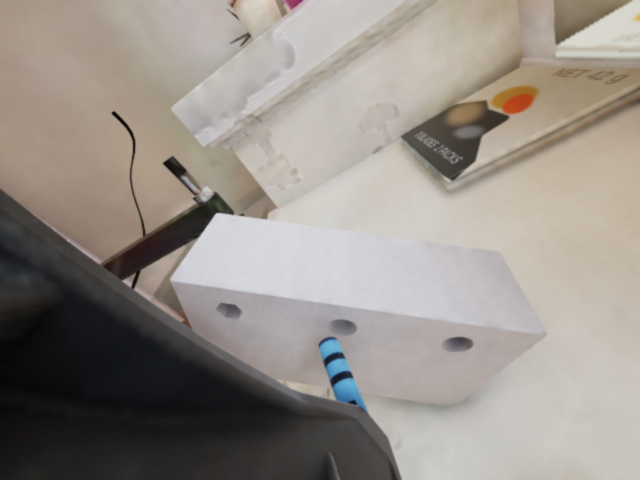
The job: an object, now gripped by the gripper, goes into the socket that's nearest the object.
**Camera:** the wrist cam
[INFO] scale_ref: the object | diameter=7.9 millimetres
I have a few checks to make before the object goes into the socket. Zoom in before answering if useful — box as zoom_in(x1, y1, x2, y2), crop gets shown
zoom_in(260, 290, 380, 410)
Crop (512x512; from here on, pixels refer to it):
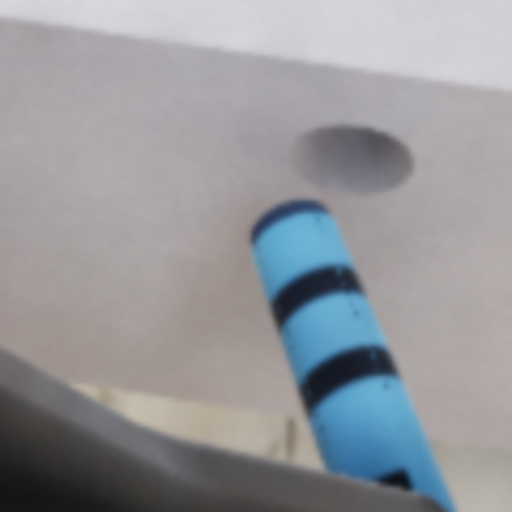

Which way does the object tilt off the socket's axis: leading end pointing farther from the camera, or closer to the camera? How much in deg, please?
6° farther

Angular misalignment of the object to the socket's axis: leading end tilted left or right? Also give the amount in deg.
24° left

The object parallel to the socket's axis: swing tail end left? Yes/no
Yes

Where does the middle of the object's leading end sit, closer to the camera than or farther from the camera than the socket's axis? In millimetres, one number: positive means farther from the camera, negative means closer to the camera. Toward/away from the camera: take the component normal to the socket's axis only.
1
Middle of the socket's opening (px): (350, 161)
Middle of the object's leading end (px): (287, 223)
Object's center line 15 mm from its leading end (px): (350, 388)
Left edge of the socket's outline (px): (287, 154)
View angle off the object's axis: 59°
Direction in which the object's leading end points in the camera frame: [-0.30, -0.55, 0.78]
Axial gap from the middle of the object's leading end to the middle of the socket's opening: 6 mm
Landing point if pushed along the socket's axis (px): (294, 160)
